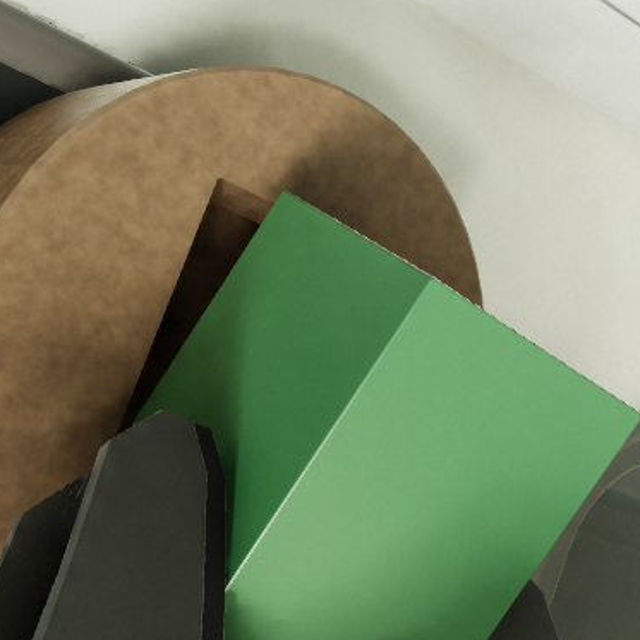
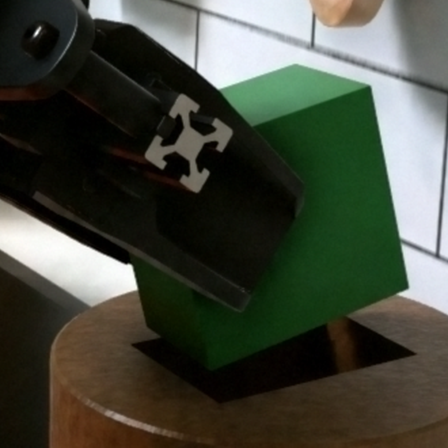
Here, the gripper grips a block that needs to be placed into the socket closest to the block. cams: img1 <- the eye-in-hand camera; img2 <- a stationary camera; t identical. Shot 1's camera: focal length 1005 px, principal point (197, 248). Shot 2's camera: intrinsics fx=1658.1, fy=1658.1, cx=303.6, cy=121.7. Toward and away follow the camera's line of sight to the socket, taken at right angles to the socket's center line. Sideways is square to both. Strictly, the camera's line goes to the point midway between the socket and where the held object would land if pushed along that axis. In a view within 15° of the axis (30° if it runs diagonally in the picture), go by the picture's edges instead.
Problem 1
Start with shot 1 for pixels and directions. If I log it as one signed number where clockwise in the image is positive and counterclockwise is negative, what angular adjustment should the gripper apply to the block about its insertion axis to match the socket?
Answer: -7°
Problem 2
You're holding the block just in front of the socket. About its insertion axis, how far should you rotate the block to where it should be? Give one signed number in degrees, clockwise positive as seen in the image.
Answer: -7°
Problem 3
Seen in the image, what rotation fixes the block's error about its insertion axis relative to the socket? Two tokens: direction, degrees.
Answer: anticlockwise 7
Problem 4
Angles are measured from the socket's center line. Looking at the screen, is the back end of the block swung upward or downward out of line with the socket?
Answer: downward
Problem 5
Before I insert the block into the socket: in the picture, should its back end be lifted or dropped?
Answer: Lifted
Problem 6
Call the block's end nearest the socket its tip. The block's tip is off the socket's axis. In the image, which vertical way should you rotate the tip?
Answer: Down
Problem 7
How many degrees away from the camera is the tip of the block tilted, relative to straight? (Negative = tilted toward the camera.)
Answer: 6°
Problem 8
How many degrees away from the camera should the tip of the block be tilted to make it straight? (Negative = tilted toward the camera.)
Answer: -6°
